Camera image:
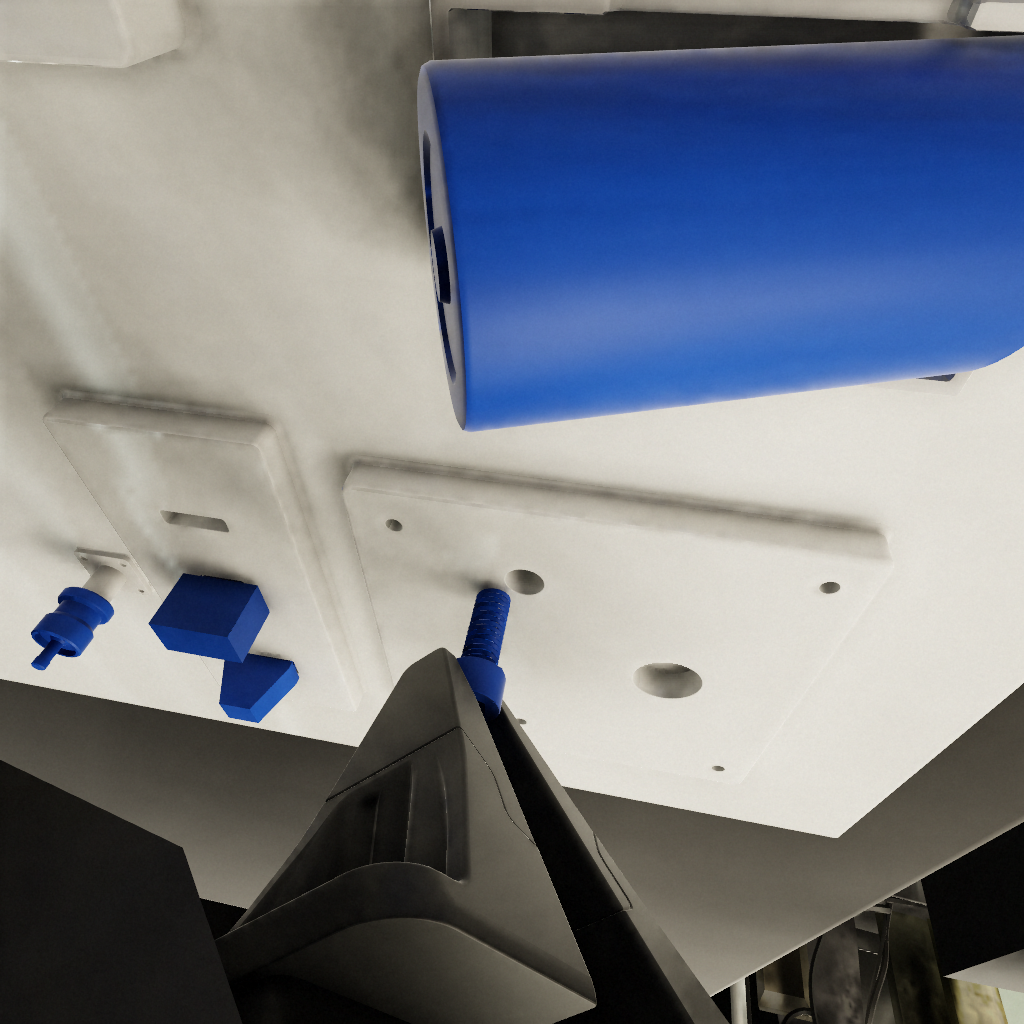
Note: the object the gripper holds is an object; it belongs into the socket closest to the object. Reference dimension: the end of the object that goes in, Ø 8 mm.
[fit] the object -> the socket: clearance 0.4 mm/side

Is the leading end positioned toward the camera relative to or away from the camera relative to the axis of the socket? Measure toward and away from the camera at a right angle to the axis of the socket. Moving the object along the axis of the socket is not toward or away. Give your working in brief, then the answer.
Leading end at [493, 599], socket at [524, 582]
Gap along the axis ≈ 1.6 mm
Pushed straight in, it lands at [495, 593]
Its miss has a component of 17.2 px away from the camera
Scale that way ≈ 2.58 px/mm
Offset = 17.2 / 2.58 = 6.7 mm
So: Away
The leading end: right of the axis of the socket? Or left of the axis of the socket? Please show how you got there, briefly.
Leading end at [493, 599], socket at [524, 582]
Gap along the axis ≈ 1.6 mm
Pushed straight in, it lands at [495, 593]
Its miss has a component of 25.7 px left
Scale that way ≈ 4.34 px/mm
Offset = 25.7 / 4.34 = 5.9 mm
So: Left
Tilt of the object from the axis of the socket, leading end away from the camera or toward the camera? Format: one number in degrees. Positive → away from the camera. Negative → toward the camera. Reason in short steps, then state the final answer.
If it were straight, the object would be seen about 55° from end-on
It's seen about 51° from end-on
Its back end leans 55 - 51 = 4° toward the camera, so its leading end points away from the camera
So: 4
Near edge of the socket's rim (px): [527, 570]
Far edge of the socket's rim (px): [521, 594]
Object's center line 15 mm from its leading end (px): [481, 652]
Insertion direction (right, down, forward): [0.18, -0.71, 0.68]
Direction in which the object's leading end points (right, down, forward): [0.16, -0.67, 0.73]
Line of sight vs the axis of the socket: 53°
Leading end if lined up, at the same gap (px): [522, 588]
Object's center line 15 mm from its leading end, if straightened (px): [479, 654]
